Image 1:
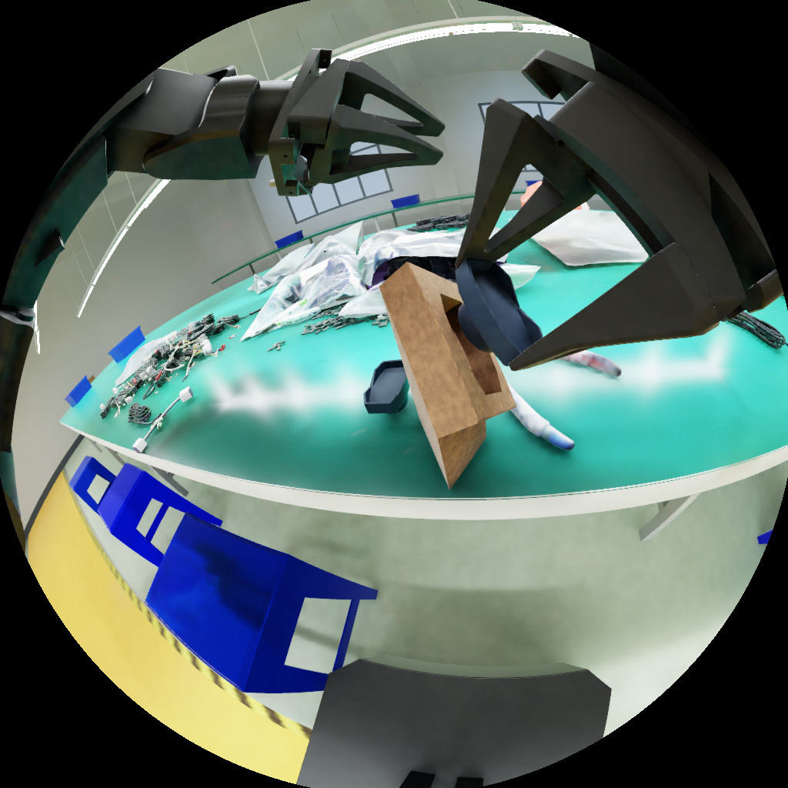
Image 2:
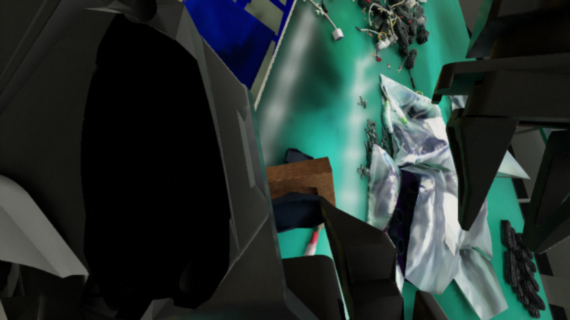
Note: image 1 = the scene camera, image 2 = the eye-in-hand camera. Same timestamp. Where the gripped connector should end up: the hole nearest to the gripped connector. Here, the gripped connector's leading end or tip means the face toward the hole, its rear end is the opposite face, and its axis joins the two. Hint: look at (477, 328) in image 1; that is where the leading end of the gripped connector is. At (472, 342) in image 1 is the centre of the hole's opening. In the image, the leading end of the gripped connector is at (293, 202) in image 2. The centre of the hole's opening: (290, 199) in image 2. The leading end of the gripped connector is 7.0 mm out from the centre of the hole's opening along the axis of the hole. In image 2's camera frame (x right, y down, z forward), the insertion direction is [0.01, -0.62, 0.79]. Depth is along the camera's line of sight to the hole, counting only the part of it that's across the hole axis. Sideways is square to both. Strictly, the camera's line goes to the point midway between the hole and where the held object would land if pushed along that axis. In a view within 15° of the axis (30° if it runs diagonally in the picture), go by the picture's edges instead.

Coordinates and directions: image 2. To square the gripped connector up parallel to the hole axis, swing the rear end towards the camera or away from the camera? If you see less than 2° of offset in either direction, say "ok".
away

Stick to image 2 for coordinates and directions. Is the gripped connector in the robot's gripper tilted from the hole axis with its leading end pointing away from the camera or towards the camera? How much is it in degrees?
away, 23.3°

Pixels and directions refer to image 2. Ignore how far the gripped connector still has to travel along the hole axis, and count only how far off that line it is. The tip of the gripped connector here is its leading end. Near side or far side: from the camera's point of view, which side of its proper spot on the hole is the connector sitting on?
Near side

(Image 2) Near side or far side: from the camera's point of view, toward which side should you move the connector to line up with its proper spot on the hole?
Far side

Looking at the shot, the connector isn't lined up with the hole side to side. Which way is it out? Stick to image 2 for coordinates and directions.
Right
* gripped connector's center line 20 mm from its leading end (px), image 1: (502, 306)
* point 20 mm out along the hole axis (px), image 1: (505, 323)
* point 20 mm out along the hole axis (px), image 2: (290, 217)
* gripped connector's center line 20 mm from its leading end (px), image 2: (292, 214)
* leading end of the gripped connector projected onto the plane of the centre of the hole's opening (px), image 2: (293, 196)
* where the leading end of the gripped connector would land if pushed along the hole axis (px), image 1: (466, 335)

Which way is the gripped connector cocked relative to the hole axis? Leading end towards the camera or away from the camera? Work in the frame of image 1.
away

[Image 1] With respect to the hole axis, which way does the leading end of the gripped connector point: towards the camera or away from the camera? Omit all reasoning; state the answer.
away
